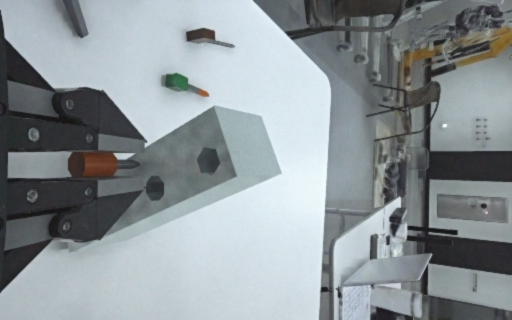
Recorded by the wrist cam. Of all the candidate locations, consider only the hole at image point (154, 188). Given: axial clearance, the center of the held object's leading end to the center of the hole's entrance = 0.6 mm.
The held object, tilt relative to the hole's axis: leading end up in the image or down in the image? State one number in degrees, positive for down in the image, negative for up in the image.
0
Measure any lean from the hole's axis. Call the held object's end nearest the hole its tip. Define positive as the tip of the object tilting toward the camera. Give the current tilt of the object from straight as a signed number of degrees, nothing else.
-3
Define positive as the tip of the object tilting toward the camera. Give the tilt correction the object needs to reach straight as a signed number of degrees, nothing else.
3
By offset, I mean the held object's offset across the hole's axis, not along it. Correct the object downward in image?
Yes
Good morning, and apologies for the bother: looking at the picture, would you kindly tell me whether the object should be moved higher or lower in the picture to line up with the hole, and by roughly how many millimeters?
Lower, by 13 mm
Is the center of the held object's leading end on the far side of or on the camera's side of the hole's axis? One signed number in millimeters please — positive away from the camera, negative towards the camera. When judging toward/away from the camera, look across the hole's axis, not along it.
11
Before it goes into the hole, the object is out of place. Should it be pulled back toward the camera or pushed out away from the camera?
Pulled back
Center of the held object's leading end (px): (138, 164)
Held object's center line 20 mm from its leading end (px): (107, 164)
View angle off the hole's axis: 47°
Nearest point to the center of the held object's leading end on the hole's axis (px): (154, 188)
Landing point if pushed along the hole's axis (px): (139, 164)
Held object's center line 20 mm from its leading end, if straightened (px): (106, 164)
